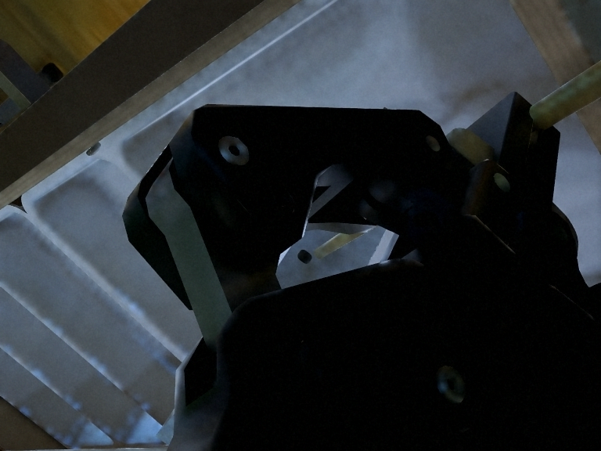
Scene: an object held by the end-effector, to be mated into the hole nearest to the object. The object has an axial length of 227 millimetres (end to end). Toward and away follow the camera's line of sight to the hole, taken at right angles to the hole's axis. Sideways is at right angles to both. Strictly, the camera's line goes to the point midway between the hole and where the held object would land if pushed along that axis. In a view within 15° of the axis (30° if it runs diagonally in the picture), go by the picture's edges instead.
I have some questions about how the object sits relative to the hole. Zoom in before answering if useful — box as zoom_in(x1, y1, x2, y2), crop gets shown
zoom_in(280, 180, 380, 280)
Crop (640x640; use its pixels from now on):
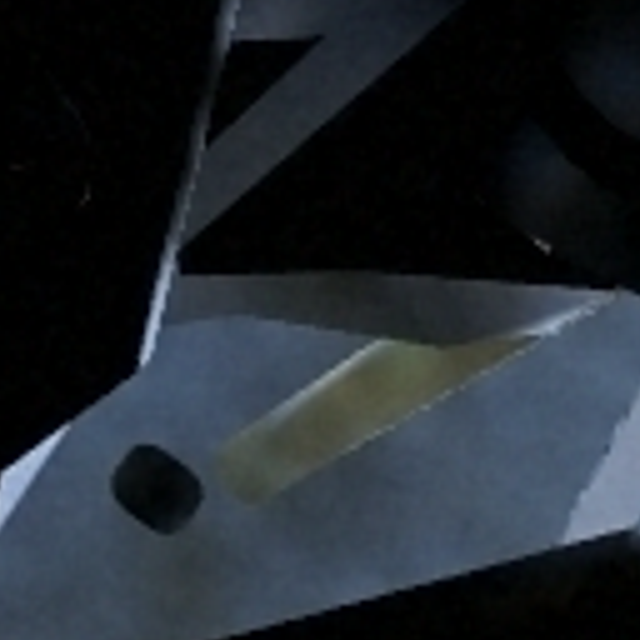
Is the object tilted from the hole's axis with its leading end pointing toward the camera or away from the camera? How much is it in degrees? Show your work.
Leading end at (245, 469)
10 mm back along its center line: (326, 420)
If it were straight, that would be at (314, 390)
The difference has a component of 12.7 px toward the camera
At about 12.86 px/mm, that's 12.7 / 12.86 = 1.0 mm
Its tail end leans asin(1.0 / 10) = 6° that way, so its leading end points away from the camera
So: 6° away
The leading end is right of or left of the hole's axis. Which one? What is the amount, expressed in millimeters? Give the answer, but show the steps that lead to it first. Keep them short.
Leading end at (245, 469), hole at (157, 489)
Gap along the axis ≈ 4.5 mm
Pushed straight in, it lands at (216, 503)
Its miss has a component of 54.4 px right
Scale that way ≈ 16.1 px/mm
Offset = 54.4 / 16.1 = 3.4 mm
So: 3.4 mm right
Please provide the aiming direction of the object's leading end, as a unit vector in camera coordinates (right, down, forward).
[-0.46, 0.33, 0.83]
